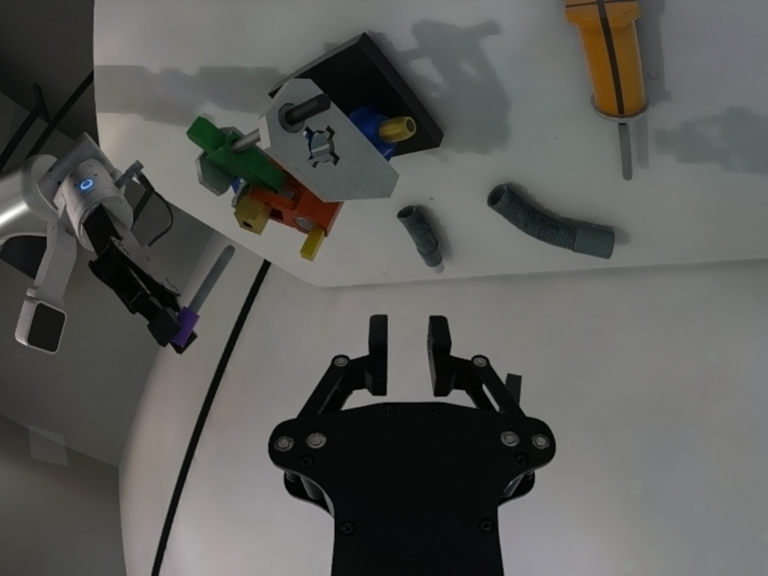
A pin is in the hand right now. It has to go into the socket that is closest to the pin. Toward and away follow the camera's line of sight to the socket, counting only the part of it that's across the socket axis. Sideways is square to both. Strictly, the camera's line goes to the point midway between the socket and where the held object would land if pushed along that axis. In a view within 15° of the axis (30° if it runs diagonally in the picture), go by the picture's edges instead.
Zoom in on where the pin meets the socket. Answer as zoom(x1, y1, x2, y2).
zoom(190, 190, 290, 290)
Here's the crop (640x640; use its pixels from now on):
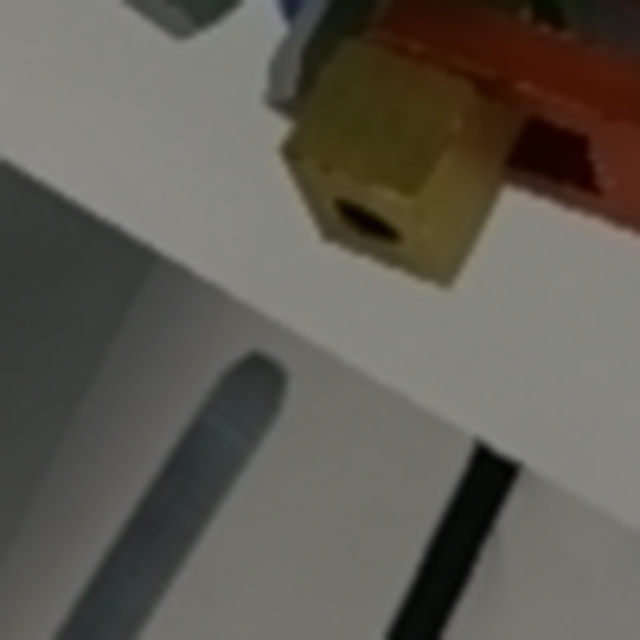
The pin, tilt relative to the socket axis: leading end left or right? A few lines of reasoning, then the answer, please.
Leading end at (271, 361)
30 mm back along its center line: (122, 594)
If it were straight, that would be at (150, 609)
The difference has a component of 32.1 px left
At about 9.25 px/mm, that's 32.1 / 9.25 = 3.5 mm
Its rear end leans asin(3.5 / 30) = 7° that way, so its leading end points right
So: right
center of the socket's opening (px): (365, 222)
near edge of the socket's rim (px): (371, 212)
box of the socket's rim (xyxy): [331, 202, 399, 243]
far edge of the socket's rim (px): (360, 233)
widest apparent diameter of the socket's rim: 75 px
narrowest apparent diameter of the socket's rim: 24 px
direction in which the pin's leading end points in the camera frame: [0.44, -0.84, 0.31]
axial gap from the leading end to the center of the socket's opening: 21.6 mm
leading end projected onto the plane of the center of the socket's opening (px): (360, 192)
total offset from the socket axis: 9.1 mm
